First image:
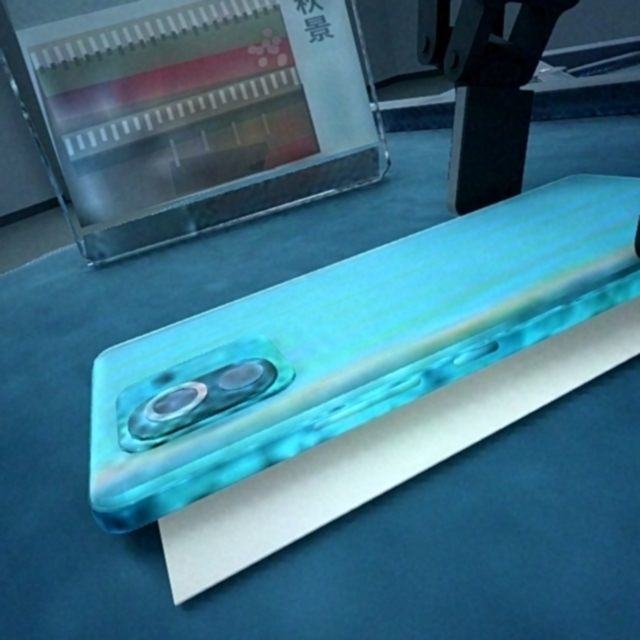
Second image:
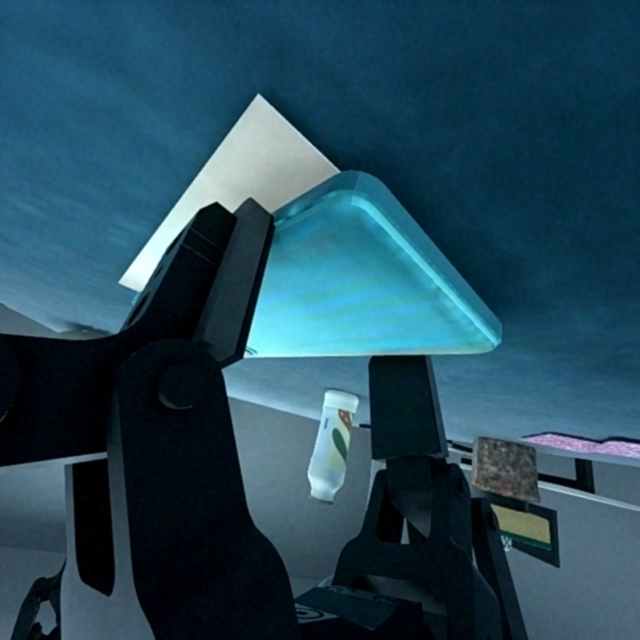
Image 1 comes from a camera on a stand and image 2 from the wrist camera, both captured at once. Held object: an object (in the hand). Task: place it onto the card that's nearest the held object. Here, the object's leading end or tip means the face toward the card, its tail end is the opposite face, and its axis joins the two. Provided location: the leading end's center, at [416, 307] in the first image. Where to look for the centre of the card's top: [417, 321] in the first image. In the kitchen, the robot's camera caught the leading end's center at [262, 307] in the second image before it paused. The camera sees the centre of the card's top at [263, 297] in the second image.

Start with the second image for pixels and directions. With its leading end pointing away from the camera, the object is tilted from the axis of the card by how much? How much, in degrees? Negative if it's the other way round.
0
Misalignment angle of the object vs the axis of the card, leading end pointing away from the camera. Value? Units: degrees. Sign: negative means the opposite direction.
0
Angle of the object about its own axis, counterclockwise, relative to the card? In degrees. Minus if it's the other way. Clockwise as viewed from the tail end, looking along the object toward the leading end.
-2
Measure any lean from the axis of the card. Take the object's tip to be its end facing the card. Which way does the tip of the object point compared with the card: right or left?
Right
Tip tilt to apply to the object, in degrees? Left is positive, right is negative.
+4°
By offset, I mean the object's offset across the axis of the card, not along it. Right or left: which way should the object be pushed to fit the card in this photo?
It should be pushed to the left.
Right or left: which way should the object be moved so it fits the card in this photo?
left
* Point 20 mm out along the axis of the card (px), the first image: [404, 247]
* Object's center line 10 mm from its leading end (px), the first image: [408, 270]
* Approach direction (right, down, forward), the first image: [0.23, 0.87, 0.44]
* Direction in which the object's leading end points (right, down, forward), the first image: [0.27, 0.88, 0.39]
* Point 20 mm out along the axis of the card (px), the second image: [248, 342]
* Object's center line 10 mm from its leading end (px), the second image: [253, 328]
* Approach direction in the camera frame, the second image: [0.23, -0.90, 0.36]
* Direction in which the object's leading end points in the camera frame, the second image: [0.28, -0.88, 0.38]
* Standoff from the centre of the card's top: 4.2 mm
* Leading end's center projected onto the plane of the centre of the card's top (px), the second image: [265, 298]
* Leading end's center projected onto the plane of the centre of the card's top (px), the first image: [419, 321]
